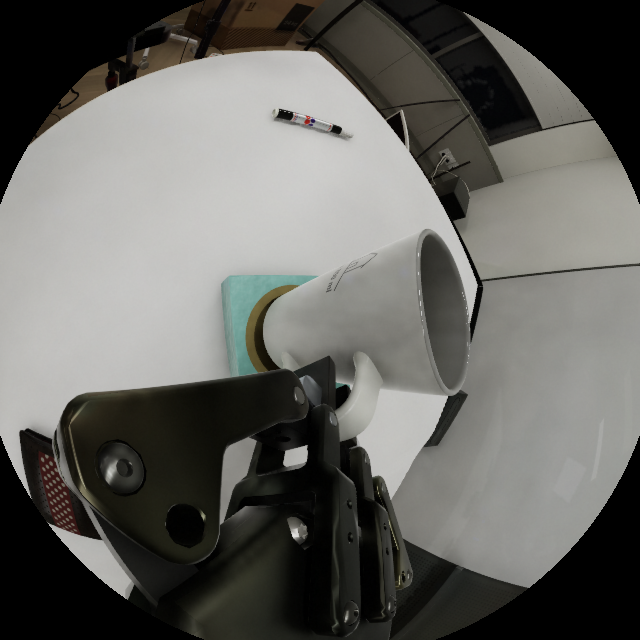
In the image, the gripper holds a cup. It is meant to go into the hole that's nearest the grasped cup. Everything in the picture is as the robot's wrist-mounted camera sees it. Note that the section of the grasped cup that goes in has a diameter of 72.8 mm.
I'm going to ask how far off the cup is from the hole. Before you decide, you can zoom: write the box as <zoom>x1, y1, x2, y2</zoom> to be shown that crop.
<zoom>180, 170, 520, 510</zoom>
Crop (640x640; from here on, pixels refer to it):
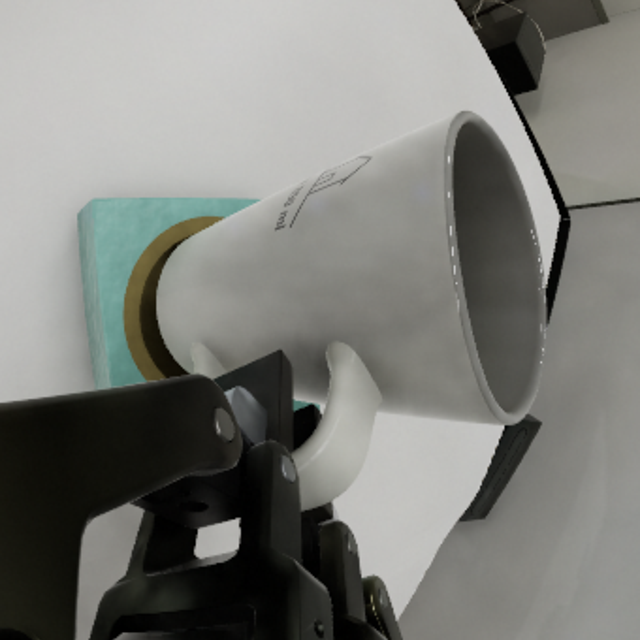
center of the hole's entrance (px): [218, 313]
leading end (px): [223, 306]
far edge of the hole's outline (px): [284, 314]
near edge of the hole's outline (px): [139, 312]
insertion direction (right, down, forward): [-0.57, 0.04, 0.82]
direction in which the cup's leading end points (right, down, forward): [-0.66, 0.13, 0.74]
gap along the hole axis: 8 mm
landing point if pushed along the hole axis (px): [215, 306]
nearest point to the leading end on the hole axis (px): [226, 314]
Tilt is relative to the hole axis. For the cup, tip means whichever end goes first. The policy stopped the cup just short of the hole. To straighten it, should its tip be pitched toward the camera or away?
Its tip should be pitched away from the camera.
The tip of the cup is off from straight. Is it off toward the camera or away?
toward
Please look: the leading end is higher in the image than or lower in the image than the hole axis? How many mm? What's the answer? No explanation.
3 mm higher
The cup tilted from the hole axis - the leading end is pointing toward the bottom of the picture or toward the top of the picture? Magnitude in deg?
5.2 deg down
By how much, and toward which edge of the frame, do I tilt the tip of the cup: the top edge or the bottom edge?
5.2° toward the top edge
